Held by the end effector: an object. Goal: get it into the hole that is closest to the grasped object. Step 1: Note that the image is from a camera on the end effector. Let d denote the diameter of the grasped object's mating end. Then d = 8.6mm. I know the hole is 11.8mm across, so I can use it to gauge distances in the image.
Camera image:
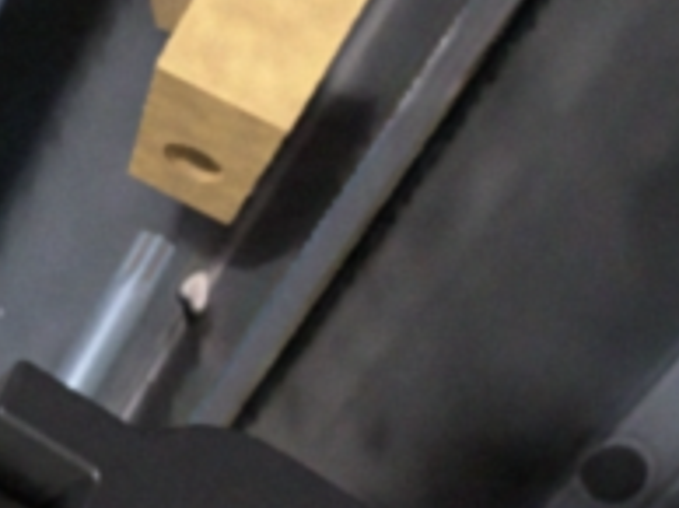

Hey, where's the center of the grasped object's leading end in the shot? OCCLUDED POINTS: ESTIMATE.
(158, 241)
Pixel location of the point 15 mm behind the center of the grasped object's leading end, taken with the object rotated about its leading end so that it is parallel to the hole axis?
(115, 314)
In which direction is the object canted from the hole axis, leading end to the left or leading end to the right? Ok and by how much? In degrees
0.0°
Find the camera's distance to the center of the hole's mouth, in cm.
18.7 cm
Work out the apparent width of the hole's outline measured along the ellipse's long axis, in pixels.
68
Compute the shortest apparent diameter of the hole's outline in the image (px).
27
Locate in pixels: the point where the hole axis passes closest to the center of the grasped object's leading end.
(153, 232)
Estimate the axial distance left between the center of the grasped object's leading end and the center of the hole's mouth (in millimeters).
14
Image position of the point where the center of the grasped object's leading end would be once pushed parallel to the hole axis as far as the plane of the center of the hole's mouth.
(198, 173)
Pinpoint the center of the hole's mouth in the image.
(193, 163)
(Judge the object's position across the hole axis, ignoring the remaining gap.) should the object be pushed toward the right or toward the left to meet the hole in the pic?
toward the left
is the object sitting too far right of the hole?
yes
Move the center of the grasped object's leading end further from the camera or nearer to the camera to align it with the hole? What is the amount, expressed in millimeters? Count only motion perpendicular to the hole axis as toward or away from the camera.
3 mm nearer
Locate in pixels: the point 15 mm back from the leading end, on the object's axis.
(116, 313)
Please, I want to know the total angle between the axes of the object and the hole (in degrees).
4.6
